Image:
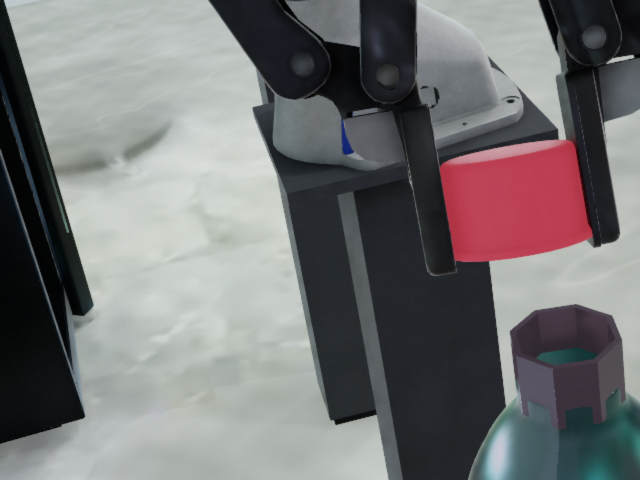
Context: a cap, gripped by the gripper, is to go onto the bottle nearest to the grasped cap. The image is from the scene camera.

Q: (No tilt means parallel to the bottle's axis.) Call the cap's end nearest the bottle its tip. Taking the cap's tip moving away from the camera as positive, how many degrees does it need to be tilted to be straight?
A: 21°
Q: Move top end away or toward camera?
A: toward
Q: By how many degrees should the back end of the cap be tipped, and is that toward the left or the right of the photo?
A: 5°, toward the right.
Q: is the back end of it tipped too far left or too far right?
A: left
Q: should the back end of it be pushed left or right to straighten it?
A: right
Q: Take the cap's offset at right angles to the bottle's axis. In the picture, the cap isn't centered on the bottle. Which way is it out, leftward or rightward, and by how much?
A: Leftward, 8 mm
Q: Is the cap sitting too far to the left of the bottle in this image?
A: Yes
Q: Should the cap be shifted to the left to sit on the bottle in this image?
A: No
